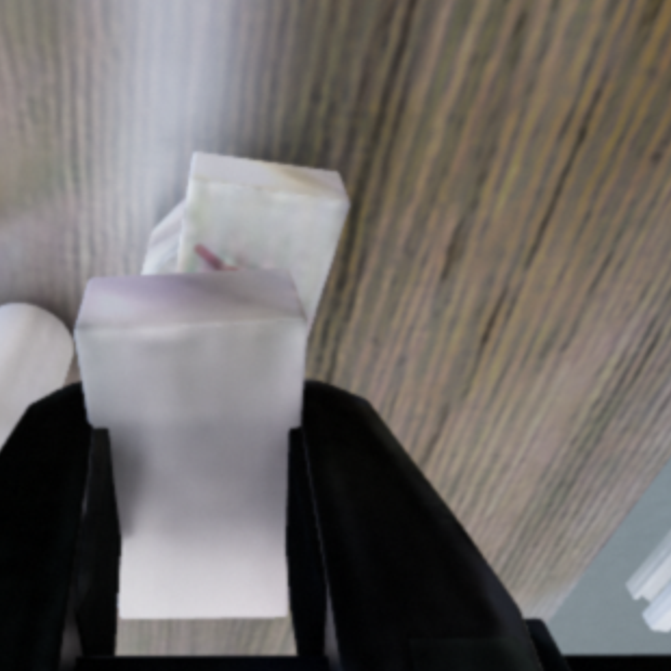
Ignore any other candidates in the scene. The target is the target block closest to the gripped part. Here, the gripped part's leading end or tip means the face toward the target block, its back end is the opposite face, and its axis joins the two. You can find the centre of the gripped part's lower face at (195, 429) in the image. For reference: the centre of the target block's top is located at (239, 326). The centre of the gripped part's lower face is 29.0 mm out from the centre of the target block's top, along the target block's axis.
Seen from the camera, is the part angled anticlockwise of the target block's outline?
Yes
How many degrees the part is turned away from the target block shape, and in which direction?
11° counterclockwise
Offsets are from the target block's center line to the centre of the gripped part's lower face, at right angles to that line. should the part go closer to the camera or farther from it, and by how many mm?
closer to the camera, 1 mm
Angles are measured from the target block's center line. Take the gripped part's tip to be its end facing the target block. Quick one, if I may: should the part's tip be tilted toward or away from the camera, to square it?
Toward
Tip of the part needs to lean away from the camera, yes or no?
No
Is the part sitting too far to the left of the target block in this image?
Yes
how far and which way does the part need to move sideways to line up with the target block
8 mm right
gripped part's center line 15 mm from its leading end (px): (197, 495)
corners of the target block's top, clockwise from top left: (189, 178), (356, 203), (277, 438), (152, 418)
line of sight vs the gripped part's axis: 40 degrees
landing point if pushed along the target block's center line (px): (202, 329)
